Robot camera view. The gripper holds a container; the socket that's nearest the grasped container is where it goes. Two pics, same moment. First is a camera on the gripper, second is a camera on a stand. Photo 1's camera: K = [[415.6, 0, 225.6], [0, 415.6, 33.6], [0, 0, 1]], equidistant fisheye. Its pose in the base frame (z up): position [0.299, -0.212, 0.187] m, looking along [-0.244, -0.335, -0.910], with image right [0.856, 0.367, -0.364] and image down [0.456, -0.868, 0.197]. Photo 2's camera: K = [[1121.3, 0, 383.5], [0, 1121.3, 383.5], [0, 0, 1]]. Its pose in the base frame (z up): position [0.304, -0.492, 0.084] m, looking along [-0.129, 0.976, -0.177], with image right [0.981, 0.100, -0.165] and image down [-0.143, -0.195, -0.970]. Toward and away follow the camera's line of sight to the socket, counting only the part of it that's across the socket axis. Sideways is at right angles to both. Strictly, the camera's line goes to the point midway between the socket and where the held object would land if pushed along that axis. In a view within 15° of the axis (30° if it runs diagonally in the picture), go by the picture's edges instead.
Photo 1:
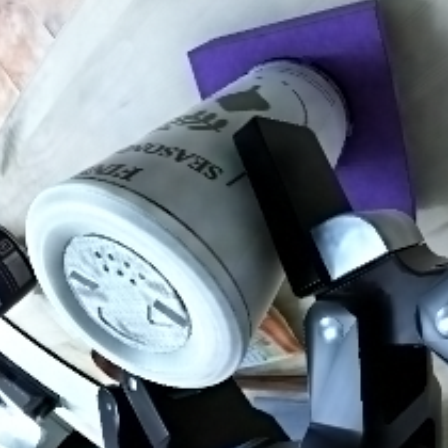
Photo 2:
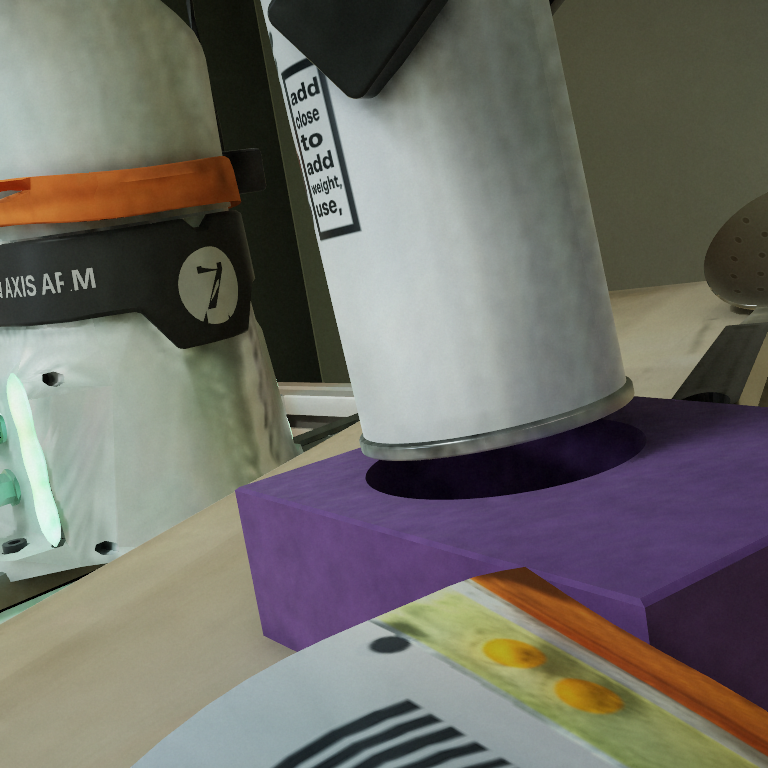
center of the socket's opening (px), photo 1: (290, 117)
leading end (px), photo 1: (286, 121)
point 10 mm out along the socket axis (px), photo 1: (284, 127)
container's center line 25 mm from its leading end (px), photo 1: (266, 144)
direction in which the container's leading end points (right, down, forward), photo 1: [0.40, -0.13, 0.90]
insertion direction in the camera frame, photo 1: [0.36, -0.20, 0.91]
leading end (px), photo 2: (496, 420)
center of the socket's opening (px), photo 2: (503, 454)
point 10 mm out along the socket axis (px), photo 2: (495, 402)
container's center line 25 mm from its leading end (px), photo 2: (467, 289)
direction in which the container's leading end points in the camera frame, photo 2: [0.22, 0.97, 0.13]
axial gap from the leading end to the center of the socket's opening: 6.5 mm
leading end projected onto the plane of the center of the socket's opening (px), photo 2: (501, 453)
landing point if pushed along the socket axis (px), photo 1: (290, 115)
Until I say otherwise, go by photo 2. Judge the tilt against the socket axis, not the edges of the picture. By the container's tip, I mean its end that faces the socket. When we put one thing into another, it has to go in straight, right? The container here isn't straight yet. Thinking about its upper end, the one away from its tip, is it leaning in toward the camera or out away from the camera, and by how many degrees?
Out away from the camera, 2.4 degrees.
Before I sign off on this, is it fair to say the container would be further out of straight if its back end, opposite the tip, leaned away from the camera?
Yes
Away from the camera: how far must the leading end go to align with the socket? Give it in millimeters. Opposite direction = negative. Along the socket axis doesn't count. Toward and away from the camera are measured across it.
-0.7
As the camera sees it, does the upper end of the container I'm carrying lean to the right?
No
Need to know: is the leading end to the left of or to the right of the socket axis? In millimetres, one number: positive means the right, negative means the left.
-0.4
